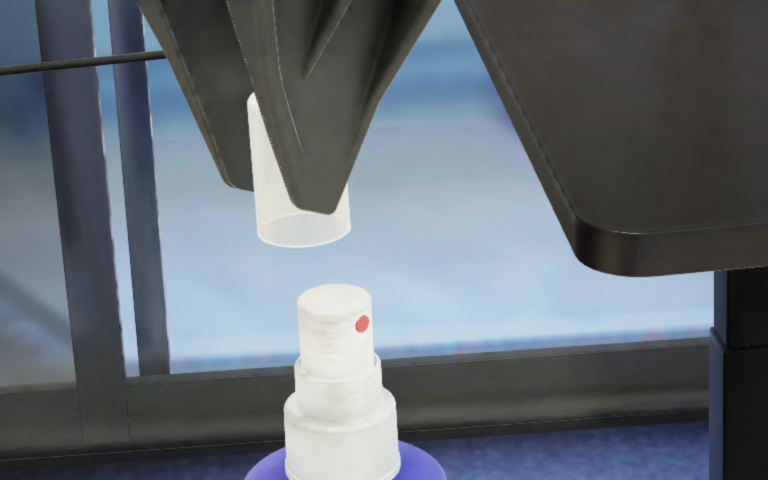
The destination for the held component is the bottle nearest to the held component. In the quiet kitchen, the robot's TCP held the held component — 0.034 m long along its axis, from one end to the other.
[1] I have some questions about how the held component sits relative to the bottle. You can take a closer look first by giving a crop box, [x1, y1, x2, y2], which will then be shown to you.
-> [220, 160, 420, 360]
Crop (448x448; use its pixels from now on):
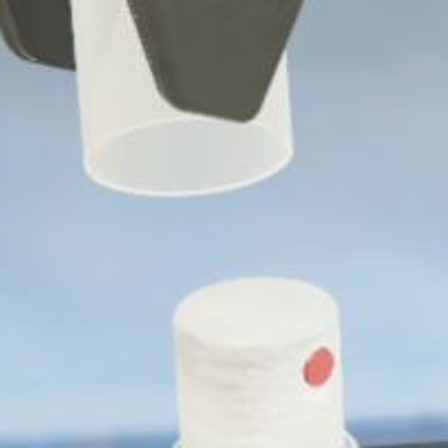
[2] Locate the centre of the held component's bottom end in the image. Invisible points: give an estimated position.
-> [188, 156]
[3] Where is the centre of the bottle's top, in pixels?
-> [255, 307]
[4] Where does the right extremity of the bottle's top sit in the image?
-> [338, 301]
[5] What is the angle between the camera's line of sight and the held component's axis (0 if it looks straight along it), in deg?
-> 68
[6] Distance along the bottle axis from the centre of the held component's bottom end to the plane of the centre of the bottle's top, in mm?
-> 13.6 mm
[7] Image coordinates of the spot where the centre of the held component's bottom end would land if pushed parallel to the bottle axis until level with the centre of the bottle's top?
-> [196, 274]
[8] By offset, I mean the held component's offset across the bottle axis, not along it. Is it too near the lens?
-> No
